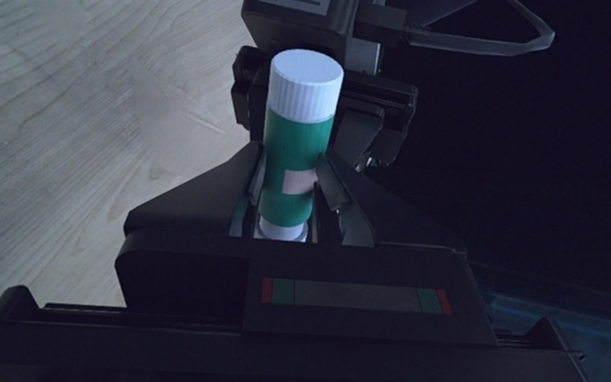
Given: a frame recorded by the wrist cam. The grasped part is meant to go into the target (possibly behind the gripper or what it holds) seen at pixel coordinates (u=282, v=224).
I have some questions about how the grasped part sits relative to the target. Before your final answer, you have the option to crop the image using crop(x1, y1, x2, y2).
crop(210, 80, 420, 290)
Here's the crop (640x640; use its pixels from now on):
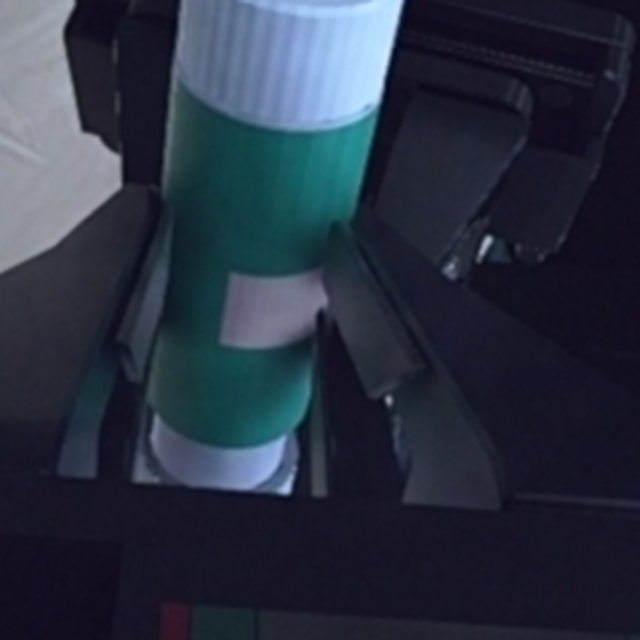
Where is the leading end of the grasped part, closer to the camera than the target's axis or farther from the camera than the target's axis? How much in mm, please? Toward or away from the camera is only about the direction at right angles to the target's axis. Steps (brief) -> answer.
Leading end at (218, 441), target at (219, 440)
Gap along the axis ≈ 1.8 mm
Pushed straight in, it lands at (217, 448)
Its miss has a component of 8.8 px closer to the camera
Scale that way ≈ 4.93 px/mm
Offset = 8.8 / 4.93 = 1.8 mm
Answer: 1.8 mm closer
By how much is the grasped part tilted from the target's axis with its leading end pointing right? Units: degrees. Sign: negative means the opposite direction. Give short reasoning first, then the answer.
Leading end at (218, 441)
50 mm back along its center line: (261, 180)
If it were straight, that would be at (263, 179)
The difference has a component of 1.6 px left
At about 8.1 px/mm, that's 1.6 / 8.1 = 0.2 mm
Its rear end leans asin(0.2 / 50) = 0° that way
Answer: 0
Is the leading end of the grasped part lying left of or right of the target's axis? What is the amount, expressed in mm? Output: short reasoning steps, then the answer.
Leading end at (218, 441), target at (219, 440)
Gap along the axis ≈ 1.8 mm
Pushed straight in, it lands at (217, 448)
Its miss has a component of 1.2 px left
Scale that way ≈ 6.44 px/mm
Offset = 1.2 / 6.44 = 0.2 mm
Answer: 0.2 mm left
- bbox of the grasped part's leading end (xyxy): [153, 393, 281, 493]
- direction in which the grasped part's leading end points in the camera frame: [-0.15, 0.71, 0.69]
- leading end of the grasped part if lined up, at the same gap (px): (221, 432)
